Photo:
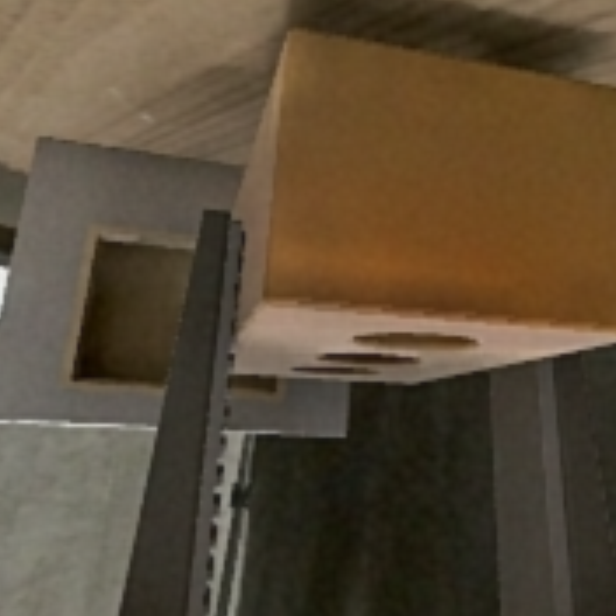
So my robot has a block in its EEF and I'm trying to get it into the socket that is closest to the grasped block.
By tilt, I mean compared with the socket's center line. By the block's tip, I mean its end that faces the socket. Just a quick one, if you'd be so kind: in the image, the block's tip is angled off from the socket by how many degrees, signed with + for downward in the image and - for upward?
+7°
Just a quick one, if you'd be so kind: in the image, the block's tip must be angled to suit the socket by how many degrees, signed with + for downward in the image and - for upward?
-7°
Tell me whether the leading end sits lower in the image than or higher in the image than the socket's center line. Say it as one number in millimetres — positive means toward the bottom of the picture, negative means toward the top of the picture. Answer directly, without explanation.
-2
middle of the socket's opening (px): (187, 313)
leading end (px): (321, 304)
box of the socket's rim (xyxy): [70, 231, 291, 394]
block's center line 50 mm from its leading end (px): (372, 262)
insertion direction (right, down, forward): [-0.30, 0.21, 0.93]
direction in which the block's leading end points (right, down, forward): [-0.29, 0.34, 0.90]
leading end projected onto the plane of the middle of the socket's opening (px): (298, 308)
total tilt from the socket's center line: 7°
